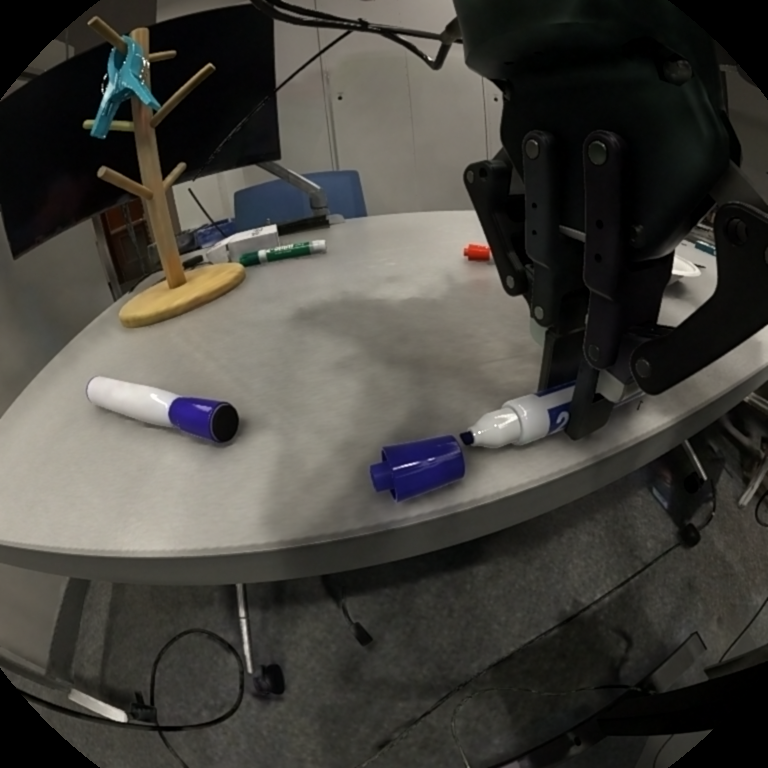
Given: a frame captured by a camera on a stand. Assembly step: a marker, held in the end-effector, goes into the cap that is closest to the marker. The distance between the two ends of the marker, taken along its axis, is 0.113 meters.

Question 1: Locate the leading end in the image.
[459, 439]

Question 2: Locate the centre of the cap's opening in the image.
[455, 456]

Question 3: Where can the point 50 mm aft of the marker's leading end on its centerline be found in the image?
[566, 404]

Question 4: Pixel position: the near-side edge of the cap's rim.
[462, 455]

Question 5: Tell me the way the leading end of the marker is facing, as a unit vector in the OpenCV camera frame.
[-0.96, 0.22, -0.17]

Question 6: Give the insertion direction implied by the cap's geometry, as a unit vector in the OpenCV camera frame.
[-0.96, 0.21, -0.17]

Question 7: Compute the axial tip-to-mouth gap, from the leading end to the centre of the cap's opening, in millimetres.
4.6 mm

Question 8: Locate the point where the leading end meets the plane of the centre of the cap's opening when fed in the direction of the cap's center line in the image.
[447, 442]

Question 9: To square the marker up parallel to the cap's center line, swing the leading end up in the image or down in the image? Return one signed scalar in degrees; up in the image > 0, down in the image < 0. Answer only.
1

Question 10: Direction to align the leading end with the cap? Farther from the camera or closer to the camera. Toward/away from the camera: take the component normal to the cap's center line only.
Closer

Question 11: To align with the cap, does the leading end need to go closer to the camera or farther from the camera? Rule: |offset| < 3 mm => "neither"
Closer

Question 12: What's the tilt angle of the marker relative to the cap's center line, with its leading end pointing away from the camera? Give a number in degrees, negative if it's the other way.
0

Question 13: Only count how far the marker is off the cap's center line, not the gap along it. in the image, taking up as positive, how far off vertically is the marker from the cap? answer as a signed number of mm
+5.2 mm

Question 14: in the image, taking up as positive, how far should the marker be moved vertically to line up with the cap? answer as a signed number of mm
-5.2 mm

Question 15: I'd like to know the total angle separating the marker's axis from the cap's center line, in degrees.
1°
